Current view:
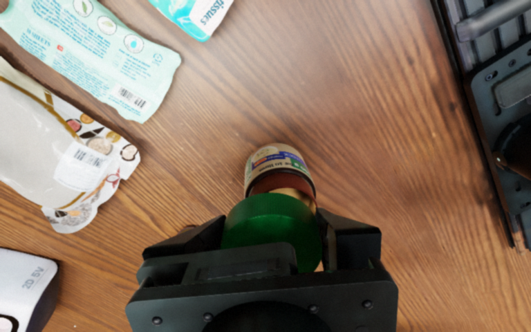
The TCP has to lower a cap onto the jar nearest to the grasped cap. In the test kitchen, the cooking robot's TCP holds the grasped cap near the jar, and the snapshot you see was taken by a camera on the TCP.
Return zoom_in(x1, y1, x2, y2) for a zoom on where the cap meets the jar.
zoom_in(150, 110, 340, 300)
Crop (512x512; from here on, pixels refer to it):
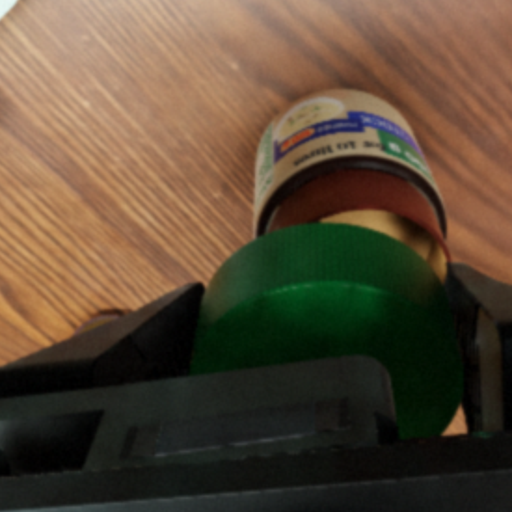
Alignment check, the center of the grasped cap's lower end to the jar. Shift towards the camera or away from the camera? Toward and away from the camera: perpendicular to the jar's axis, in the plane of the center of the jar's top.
Away
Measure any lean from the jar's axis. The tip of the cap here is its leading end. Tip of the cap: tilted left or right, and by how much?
Right by 4°
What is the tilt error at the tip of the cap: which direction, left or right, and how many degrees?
Right, 4°
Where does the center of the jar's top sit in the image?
(360, 282)
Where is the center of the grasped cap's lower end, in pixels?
(324, 325)
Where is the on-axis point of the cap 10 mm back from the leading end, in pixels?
(325, 352)
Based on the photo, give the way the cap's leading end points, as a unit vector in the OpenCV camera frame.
[0.00, -0.48, 0.88]
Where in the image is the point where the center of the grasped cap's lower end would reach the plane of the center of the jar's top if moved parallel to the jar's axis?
(316, 257)
